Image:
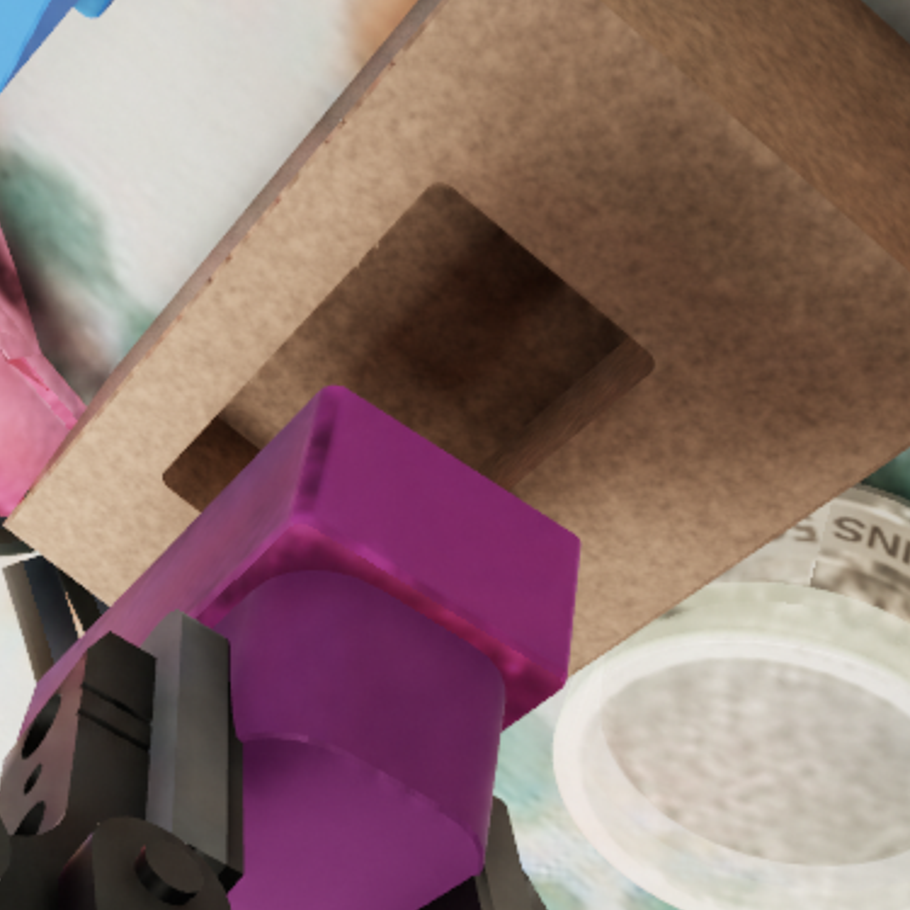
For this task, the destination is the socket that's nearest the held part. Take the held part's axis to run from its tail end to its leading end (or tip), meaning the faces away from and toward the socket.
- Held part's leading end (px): (285,621)
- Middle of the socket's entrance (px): (386,426)
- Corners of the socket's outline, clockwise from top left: (438,175), (662,363), (344,625), (157,479)
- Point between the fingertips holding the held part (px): (282,812)
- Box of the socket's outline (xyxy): [157, 175, 662, 625]
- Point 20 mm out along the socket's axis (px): (330,530)
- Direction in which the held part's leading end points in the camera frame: [0.20, -0.73, 0.65]
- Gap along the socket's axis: 36 mm
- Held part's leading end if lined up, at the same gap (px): (282,620)
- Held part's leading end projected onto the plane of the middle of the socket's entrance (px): (389,427)
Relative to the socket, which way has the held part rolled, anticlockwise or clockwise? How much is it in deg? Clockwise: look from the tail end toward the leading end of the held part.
Clockwise, 0.5°
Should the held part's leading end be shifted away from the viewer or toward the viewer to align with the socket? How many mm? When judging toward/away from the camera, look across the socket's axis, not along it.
0 mm
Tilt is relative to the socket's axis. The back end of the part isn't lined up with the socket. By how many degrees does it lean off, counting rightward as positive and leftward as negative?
+10.7°
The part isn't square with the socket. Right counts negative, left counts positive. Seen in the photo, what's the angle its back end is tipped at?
-10.7°
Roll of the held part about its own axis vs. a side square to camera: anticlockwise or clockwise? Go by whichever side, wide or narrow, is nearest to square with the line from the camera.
Clockwise
